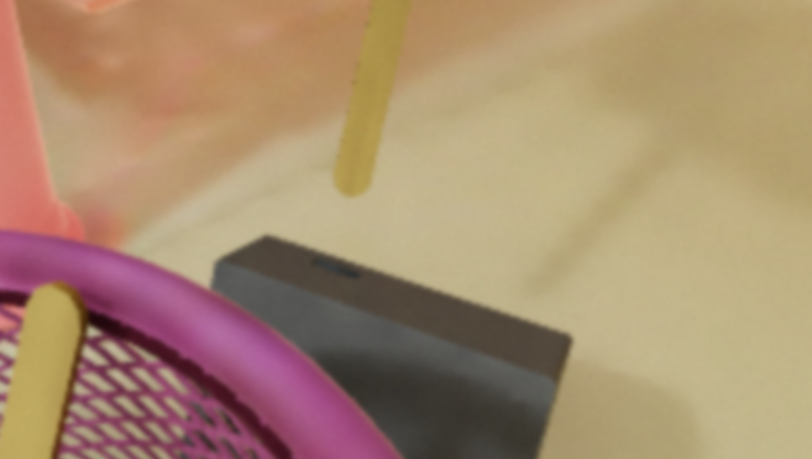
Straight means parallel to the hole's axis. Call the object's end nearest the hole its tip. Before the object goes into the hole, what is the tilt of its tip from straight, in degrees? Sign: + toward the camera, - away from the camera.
+8°
